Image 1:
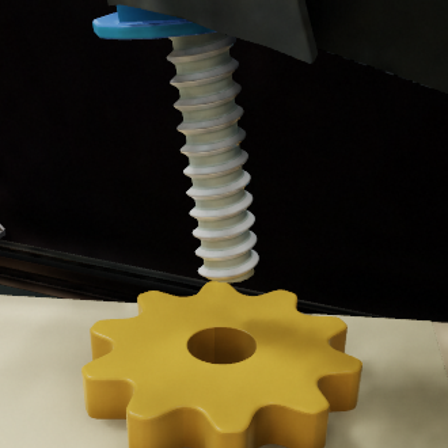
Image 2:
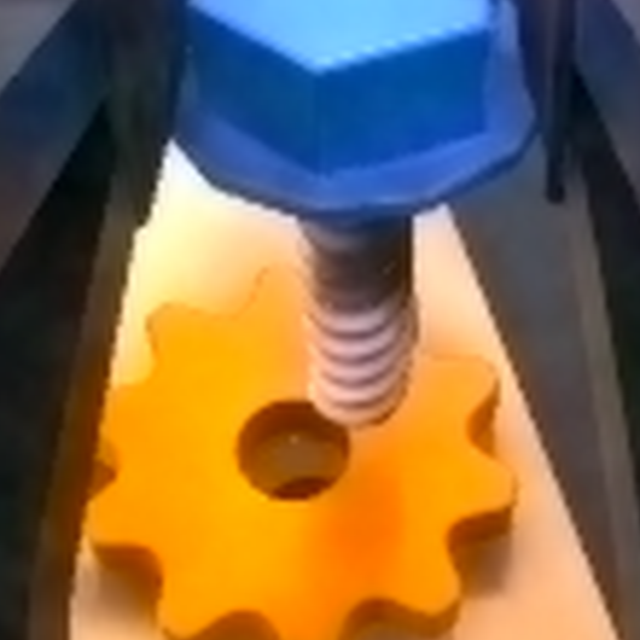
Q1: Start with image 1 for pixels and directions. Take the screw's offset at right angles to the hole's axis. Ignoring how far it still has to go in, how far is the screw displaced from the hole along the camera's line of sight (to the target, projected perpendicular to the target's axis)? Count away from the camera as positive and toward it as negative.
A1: +8 mm

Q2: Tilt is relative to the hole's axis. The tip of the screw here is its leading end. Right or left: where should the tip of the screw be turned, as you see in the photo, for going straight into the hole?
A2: left

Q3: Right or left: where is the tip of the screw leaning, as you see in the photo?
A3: right

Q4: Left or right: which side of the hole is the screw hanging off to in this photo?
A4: right

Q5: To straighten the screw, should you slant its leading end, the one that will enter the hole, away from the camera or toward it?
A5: away

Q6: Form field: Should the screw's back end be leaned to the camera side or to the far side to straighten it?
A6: The back end should be leaned 3° to the camera side.

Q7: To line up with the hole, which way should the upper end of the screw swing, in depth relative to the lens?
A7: Toward the lens
